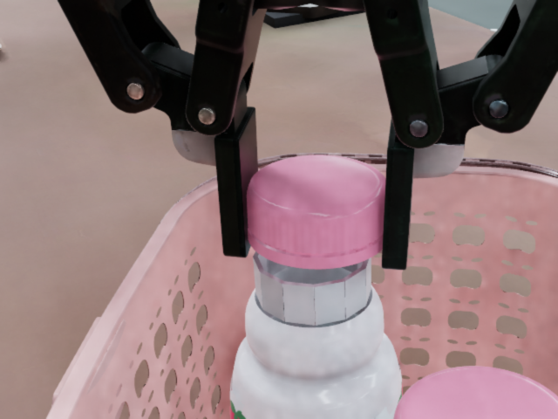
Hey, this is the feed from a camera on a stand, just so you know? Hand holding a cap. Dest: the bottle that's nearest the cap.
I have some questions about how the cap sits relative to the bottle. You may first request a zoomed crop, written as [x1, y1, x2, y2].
[190, 90, 460, 360]
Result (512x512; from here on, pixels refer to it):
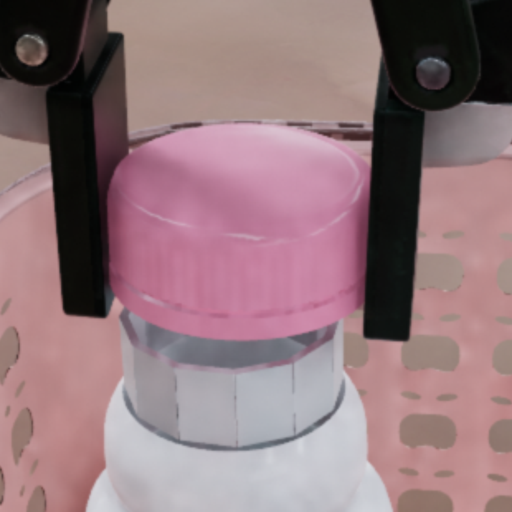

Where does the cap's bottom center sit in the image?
(242, 270)

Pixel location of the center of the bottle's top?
(230, 310)

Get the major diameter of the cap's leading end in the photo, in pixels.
268

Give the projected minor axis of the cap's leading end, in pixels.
128

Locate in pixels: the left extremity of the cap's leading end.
(109, 272)

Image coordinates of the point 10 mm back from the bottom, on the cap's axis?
(241, 211)

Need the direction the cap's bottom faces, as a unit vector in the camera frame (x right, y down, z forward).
[0.03, 0.89, 0.45]

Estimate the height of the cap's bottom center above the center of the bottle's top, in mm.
8.7

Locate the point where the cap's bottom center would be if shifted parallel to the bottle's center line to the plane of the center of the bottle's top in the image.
(243, 320)

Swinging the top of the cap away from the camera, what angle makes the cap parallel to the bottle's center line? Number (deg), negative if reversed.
-1

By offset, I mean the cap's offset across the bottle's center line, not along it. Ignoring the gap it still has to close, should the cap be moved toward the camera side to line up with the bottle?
No

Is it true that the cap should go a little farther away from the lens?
Yes

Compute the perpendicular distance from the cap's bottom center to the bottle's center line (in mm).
3.5
